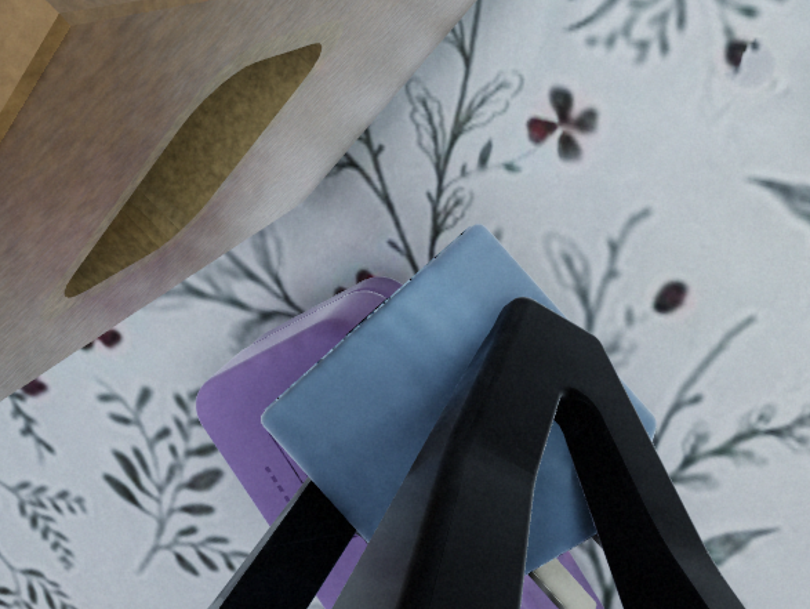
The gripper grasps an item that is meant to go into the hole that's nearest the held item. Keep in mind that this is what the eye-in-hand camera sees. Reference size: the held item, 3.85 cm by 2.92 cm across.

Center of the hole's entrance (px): [196, 170]
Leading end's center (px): [366, 316]
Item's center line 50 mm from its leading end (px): [599, 577]
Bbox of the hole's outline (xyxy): [43, 35, 339, 315]
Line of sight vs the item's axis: 90°
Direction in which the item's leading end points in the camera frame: [-0.67, -0.75, 0.00]
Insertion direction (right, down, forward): [-0.71, -0.70, -0.02]
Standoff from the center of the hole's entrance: 27.4 mm
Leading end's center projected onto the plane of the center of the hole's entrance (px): [228, 181]
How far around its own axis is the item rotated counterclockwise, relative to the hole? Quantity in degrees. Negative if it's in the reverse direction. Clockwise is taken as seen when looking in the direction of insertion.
+4
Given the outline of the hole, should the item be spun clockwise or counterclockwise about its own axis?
Clockwise
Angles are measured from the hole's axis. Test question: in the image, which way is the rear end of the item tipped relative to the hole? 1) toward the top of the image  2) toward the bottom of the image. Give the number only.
2
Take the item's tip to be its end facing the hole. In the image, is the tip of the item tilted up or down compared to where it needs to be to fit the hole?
up
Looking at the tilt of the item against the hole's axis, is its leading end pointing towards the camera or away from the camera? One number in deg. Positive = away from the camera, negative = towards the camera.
+1
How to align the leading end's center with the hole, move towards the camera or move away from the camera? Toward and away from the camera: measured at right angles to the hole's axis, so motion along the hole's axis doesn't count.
Towards
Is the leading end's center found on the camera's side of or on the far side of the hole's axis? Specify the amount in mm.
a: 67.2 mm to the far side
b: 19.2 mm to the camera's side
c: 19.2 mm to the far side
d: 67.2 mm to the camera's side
c
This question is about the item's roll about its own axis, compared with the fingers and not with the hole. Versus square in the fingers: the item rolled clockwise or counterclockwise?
Clockwise
